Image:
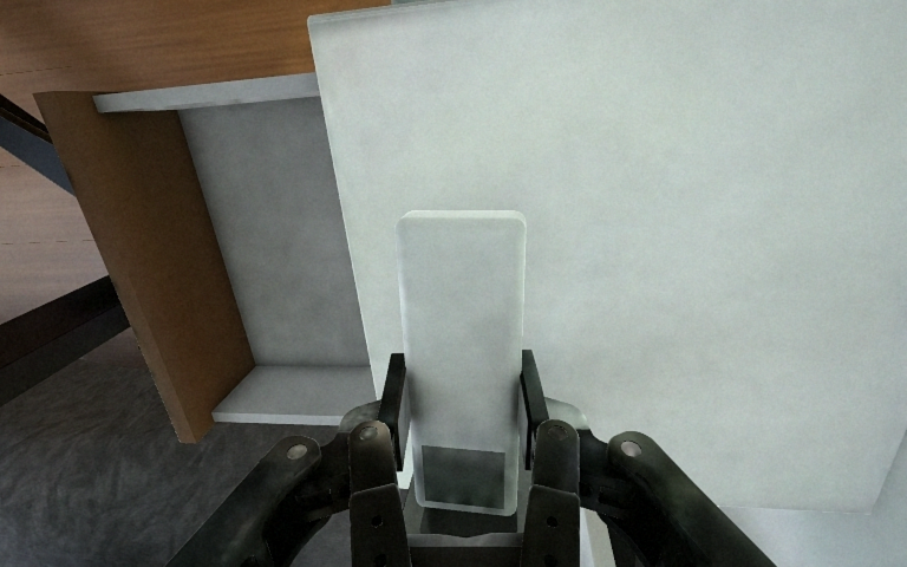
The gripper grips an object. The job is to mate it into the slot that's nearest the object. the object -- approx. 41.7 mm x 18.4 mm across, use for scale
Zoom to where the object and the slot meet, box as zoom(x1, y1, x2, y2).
zoom(170, 67, 670, 567)
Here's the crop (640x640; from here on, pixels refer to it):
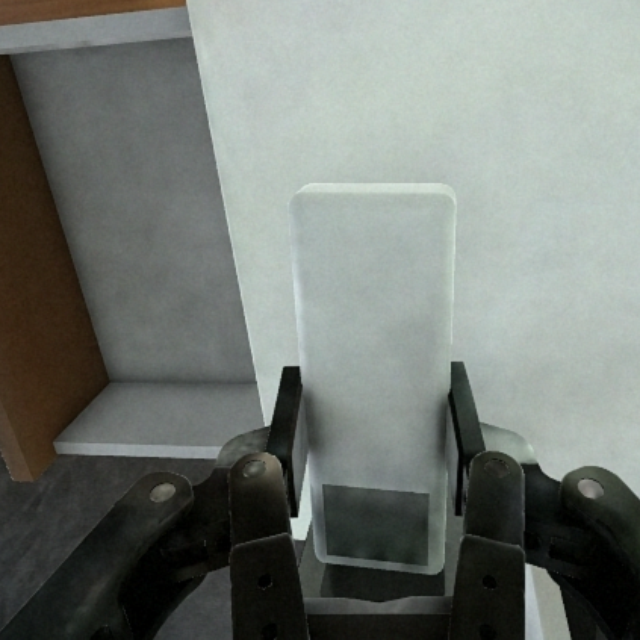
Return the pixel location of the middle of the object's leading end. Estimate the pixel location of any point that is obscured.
(380, 550)
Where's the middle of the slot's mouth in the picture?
(383, 579)
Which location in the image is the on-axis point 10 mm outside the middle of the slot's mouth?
(380, 558)
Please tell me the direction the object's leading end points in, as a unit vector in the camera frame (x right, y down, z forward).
[0.03, 0.93, 0.36]
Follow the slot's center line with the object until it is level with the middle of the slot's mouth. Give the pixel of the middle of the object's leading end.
(385, 583)
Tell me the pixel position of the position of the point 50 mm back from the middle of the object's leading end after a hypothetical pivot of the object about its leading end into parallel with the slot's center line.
(364, 428)
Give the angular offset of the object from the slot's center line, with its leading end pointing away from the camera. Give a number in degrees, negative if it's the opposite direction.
-1
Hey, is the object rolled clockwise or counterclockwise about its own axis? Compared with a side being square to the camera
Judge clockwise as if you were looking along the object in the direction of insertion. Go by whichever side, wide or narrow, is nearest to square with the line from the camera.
Clockwise
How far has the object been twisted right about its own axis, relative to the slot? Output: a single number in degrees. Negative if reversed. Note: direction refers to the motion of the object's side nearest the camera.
-1
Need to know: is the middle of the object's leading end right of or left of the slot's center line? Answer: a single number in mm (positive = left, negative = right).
-0.4
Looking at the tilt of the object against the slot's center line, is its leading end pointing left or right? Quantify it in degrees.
Left, 5°
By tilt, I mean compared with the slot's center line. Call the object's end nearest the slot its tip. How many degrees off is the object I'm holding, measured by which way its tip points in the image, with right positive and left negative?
-5°
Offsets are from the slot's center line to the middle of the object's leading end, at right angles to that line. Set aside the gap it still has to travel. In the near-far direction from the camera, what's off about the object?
It's too near the camera.
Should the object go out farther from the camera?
Yes
